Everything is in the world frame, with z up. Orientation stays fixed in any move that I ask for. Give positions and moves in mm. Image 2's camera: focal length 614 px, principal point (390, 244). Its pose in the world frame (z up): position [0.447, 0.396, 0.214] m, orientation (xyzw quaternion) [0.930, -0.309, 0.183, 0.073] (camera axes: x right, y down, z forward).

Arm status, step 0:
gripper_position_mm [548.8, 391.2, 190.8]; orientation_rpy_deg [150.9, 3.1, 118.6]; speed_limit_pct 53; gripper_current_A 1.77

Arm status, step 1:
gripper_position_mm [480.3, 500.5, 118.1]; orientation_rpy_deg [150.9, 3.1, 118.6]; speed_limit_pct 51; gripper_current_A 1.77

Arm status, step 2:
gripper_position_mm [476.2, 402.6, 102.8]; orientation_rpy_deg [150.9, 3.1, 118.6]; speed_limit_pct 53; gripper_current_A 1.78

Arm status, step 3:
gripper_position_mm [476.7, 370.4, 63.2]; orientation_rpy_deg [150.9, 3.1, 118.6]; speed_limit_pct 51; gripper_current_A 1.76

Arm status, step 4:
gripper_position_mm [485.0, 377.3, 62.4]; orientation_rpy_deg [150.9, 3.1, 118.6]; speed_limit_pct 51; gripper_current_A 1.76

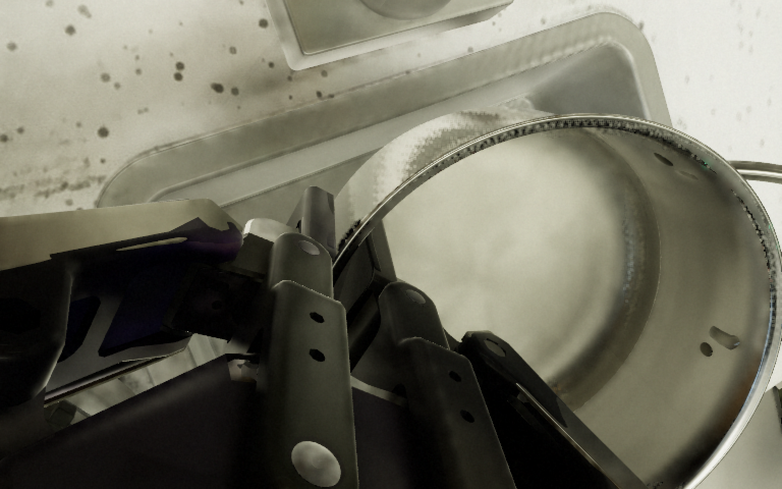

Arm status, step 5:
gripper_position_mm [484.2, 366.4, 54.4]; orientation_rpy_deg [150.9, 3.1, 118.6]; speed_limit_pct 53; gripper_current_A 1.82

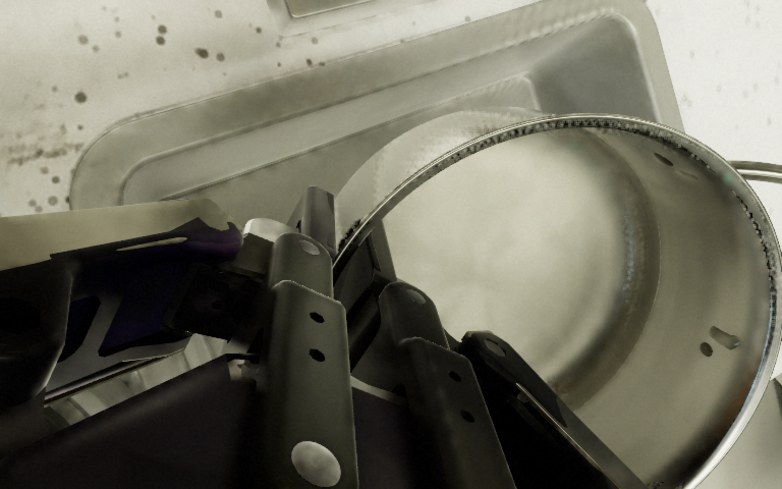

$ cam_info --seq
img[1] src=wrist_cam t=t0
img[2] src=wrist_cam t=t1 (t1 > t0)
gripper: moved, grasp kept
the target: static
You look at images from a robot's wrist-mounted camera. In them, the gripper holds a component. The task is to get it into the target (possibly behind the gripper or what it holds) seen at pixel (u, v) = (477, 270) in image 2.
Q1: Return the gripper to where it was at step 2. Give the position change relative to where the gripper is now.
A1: [-8.0, 36.2, 48.4]
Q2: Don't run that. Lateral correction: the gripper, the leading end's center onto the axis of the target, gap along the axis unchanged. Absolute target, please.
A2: [498.4, 356.1, 54.4]
